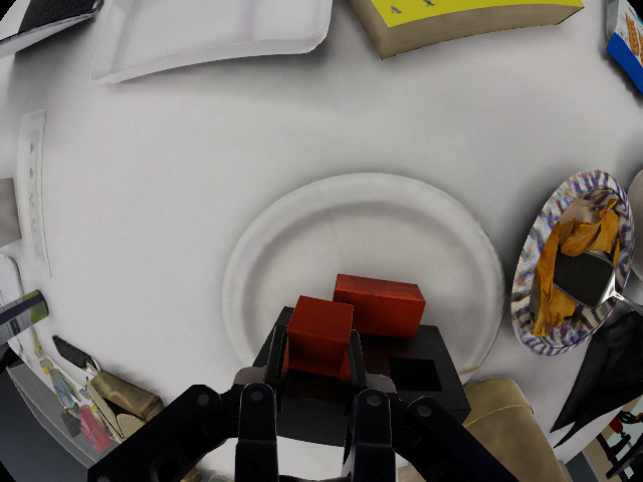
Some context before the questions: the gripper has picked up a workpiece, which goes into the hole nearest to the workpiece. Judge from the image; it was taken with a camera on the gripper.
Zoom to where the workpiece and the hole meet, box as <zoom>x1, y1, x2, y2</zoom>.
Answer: <zoom>260, 280, 380, 400</zoom>
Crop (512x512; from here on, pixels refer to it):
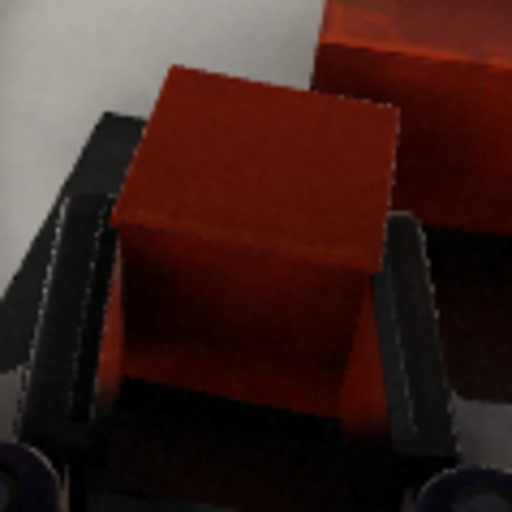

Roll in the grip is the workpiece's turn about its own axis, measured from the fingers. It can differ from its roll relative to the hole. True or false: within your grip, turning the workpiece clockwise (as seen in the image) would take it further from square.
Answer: True

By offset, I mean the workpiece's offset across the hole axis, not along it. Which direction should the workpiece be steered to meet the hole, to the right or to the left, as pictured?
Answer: It should be steered to the left.

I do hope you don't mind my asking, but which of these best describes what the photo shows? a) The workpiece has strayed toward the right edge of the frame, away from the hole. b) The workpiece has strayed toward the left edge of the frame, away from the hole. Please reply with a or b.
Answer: a

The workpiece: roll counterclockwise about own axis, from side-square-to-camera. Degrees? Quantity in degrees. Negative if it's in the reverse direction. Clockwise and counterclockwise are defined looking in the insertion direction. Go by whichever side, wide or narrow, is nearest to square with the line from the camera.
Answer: -3.9

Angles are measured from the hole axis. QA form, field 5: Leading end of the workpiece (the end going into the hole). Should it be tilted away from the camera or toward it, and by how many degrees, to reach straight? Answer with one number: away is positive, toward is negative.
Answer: -11.2°

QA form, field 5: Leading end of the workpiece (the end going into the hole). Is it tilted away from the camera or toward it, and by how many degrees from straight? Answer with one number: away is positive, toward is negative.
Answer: 11.2°

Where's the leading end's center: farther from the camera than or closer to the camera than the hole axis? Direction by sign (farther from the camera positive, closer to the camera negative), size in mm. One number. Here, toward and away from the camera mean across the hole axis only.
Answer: -2

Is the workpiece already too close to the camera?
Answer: Yes
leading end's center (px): [242, 315]
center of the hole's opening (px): [223, 350]
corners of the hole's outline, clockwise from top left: [138, 268], [343, 302], [325, 442], [86, 399]
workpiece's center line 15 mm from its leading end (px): [254, 238]
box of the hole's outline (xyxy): [86, 268, 343, 442]
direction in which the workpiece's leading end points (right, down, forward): [-0.11, 0.89, 0.45]
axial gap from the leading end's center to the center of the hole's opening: 8 mm
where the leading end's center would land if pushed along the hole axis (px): [236, 359]
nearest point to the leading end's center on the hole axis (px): [229, 306]
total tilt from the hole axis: 11.3°
